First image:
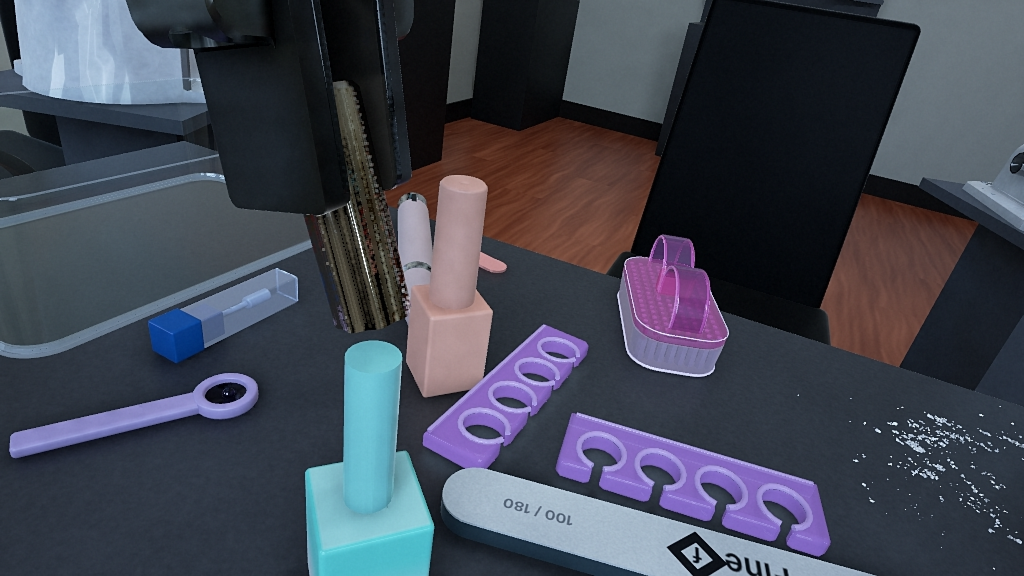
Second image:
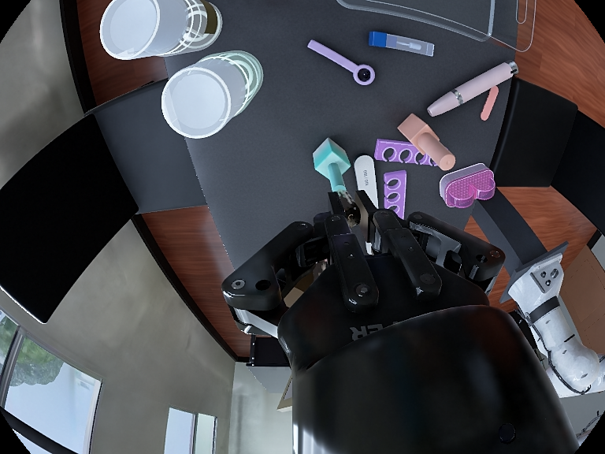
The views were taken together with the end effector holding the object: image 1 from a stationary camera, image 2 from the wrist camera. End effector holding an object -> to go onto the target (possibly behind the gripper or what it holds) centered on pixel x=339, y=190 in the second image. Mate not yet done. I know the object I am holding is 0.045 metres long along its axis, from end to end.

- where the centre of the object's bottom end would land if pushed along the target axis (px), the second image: (338, 190)
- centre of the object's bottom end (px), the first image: (374, 316)
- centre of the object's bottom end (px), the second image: (340, 197)
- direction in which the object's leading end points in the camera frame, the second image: [-0.01, -0.40, 0.92]
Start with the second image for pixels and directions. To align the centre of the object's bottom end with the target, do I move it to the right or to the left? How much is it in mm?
right, 0.4 mm
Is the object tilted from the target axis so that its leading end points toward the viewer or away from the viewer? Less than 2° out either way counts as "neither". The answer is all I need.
away
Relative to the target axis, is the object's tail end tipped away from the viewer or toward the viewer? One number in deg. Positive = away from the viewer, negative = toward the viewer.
-19
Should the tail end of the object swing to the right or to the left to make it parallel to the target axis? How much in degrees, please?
left, 5°
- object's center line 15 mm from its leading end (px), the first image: (355, 245)
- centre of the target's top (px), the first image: (373, 356)
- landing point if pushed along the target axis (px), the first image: (372, 357)
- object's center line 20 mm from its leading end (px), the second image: (344, 205)
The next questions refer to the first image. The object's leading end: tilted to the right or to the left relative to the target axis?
right
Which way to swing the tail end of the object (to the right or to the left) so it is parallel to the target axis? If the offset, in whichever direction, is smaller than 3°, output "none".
right
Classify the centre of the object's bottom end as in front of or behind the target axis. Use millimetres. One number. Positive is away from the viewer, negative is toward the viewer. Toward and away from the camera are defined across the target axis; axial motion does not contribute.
-0.3
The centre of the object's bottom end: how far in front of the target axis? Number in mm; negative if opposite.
0.3
